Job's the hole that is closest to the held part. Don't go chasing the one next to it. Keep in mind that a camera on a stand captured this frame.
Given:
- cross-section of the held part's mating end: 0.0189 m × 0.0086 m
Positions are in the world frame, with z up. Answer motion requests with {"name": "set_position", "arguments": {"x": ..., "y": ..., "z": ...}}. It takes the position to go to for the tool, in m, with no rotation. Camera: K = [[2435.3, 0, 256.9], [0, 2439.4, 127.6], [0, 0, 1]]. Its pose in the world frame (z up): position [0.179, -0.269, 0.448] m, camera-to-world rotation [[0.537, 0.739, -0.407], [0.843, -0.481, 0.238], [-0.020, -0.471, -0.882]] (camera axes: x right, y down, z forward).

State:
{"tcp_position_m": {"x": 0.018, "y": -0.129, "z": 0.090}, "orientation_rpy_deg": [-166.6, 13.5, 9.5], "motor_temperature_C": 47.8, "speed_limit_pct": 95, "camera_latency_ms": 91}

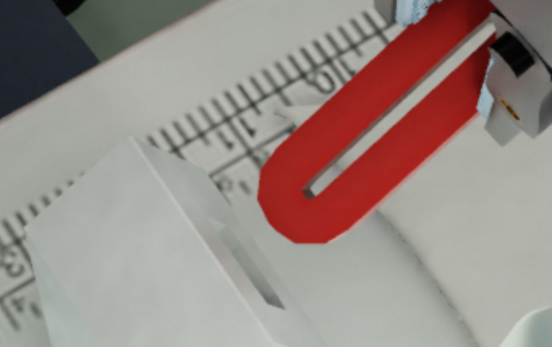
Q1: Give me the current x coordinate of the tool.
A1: 0.018 m
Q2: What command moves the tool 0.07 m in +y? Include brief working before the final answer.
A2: Now at {"x": 0.018, "y": -0.129, "z": 0.090}
Move by {"x": 0.000, "y": 0.070, "z": 0.000}
x: 0.018 + 0.000 = 0.018
y: -0.129 + 0.070 = -0.059
z: 0.090 + 0.000 = 0.090
Answer: {"name": "set_position", "arguments": {"x": 0.018, "y": -0.059, "z": 0.090}}
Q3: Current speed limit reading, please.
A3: 95%
